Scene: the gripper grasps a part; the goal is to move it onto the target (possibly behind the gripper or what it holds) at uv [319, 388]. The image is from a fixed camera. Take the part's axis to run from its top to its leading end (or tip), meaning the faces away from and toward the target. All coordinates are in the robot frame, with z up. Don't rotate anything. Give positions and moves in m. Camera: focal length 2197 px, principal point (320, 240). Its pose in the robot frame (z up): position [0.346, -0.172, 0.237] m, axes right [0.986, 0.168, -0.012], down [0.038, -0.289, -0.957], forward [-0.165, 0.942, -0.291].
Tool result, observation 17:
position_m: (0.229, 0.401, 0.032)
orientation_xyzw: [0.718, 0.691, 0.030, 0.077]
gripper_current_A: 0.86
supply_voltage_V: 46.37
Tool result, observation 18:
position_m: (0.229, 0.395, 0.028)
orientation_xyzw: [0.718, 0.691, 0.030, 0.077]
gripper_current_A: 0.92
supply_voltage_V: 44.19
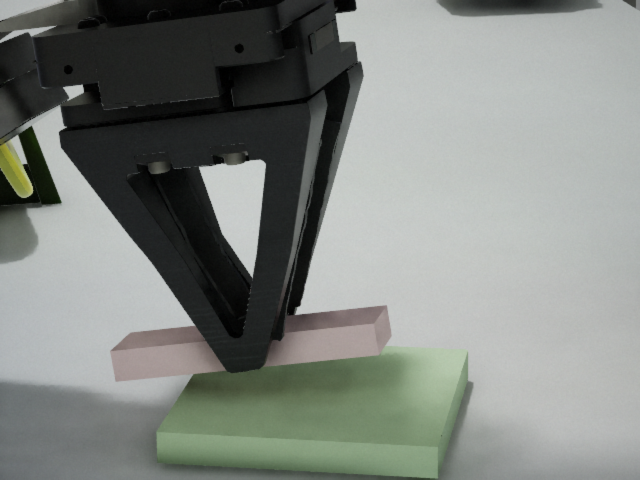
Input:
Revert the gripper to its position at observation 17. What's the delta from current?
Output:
(0.000, 0.006, 0.004)
